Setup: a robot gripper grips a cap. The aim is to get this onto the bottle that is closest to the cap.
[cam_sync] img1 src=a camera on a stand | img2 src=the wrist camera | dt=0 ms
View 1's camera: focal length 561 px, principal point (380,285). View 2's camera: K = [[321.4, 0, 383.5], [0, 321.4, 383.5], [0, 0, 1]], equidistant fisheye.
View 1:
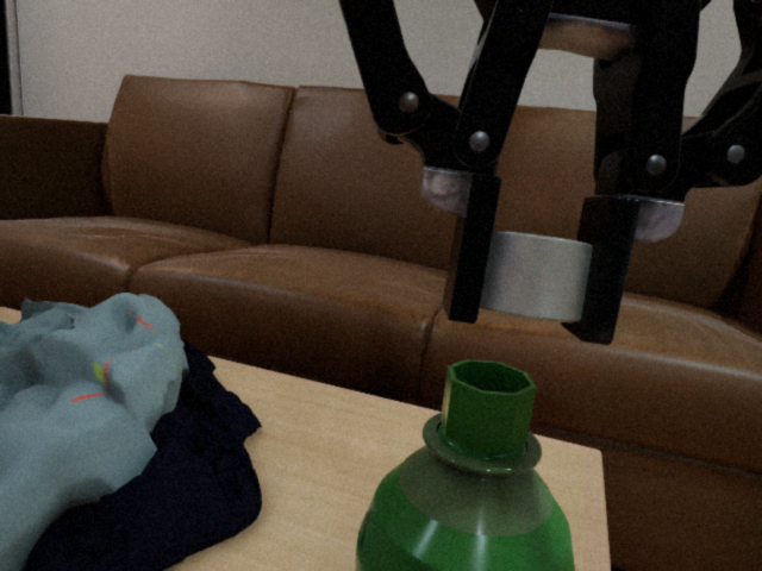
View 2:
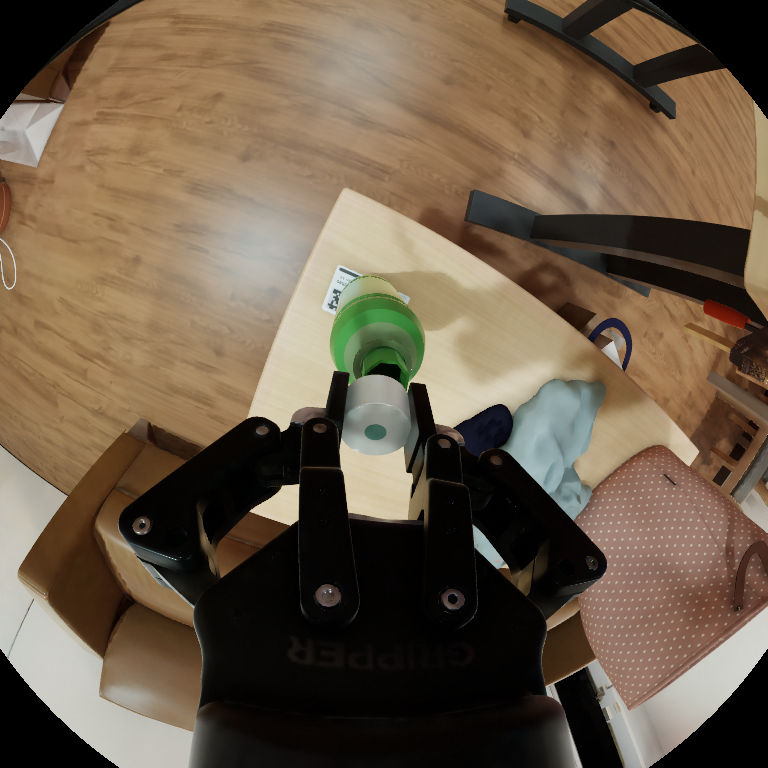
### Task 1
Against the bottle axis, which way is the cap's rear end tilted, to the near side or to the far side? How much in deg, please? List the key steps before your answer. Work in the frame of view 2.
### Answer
Leading end at (375,400)
20 mm back along its center line: (375,431)
If it were straight, that would be at (379,424)
The difference has a component of 6.4 px to the far side
At about 2.04 px/mm, that's 6.4 / 2.04 = 3.1 mm
Its rear end leans asin(3.1 / 20) = 9° that way, so its leading end points to the near side
So: Far side, 9 degrees
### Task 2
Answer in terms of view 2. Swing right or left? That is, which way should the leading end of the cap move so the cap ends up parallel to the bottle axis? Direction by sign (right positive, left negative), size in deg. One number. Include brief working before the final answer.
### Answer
Leading end at (375,400)
20 mm back along its center line: (375,431)
If it were straight, that would be at (379,424)
The difference has a component of 5.0 px left
At about 2.46 px/mm, that's 5.0 / 2.46 = 2.0 mm
Its rear end leans asin(2.0 / 20) = 6° that way, so its leading end points right
So: -6
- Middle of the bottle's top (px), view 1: (490,376)
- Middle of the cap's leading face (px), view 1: (522,312)
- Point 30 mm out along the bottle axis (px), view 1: (506,271)
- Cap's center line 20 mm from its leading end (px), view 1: (534,239)
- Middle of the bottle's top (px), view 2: (386,381)
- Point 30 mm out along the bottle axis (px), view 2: (392,411)
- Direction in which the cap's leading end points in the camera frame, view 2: [-0.01, -0.58, 0.81]
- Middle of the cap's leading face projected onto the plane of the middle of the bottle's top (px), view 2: (373,383)
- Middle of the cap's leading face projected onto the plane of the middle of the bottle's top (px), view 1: (512,375)
